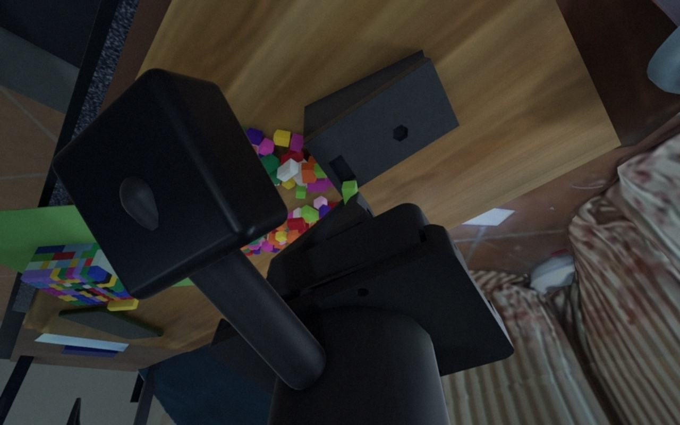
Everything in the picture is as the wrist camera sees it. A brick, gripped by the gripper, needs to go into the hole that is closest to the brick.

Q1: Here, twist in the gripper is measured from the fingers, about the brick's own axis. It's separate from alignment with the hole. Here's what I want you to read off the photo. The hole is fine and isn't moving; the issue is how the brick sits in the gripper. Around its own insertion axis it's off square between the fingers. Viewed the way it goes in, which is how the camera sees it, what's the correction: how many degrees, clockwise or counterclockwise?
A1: 23 degrees counterclockwise
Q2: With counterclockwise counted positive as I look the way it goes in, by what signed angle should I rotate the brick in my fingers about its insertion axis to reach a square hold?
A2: 23°
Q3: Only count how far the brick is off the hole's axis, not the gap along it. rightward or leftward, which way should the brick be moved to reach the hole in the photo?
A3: leftward
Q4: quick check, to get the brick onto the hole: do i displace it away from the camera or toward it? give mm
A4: toward the camera, 10.2 mm
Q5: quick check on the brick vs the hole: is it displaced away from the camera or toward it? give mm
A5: away from the camera, 10.2 mm
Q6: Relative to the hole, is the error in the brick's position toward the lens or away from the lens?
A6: Away from the lens
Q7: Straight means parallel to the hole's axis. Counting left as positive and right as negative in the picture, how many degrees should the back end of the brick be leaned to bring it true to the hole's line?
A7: -13°
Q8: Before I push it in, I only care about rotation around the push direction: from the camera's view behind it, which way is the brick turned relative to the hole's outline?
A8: Clockwise
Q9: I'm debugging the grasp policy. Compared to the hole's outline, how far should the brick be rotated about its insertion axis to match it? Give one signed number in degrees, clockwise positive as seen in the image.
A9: -22°
